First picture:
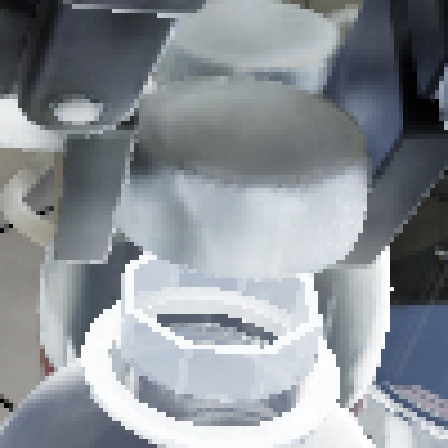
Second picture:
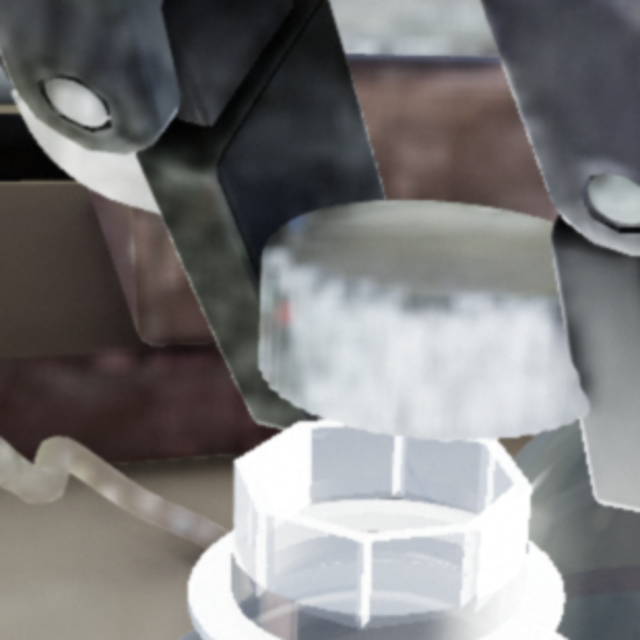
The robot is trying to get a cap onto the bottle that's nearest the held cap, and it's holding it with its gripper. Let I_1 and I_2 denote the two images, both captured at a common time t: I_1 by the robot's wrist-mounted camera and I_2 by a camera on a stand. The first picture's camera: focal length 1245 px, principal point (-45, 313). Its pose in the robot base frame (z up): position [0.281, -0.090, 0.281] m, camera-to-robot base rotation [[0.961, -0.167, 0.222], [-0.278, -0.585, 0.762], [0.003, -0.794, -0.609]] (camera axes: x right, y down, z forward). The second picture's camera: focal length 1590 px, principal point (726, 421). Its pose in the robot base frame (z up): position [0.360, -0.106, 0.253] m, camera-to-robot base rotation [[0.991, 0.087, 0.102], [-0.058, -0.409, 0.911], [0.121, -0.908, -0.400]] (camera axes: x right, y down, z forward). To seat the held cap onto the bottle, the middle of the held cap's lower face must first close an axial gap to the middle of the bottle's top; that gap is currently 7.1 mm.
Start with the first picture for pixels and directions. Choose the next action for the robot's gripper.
Move the cap 7 mm to the near side. Then slide it straight on.

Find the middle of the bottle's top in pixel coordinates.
(220, 292)

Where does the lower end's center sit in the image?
(232, 211)

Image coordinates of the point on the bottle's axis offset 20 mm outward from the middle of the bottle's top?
(244, 146)

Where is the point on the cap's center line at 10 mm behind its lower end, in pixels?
(243, 137)

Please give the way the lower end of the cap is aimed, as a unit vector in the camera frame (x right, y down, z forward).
[0.00, 0.81, 0.59]

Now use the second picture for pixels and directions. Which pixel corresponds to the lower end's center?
(438, 371)

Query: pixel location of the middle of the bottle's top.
(384, 472)

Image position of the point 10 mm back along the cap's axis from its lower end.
(445, 261)

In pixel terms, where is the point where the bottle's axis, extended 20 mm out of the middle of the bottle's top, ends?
(393, 247)

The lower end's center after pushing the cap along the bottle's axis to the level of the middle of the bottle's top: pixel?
(434, 445)

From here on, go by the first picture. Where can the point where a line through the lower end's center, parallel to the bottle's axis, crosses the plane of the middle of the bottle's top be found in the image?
(224, 259)

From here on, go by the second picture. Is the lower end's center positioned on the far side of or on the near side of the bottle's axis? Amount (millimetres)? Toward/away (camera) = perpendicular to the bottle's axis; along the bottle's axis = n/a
far side, 6 mm

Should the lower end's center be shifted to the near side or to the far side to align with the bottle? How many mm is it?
near side, 6 mm
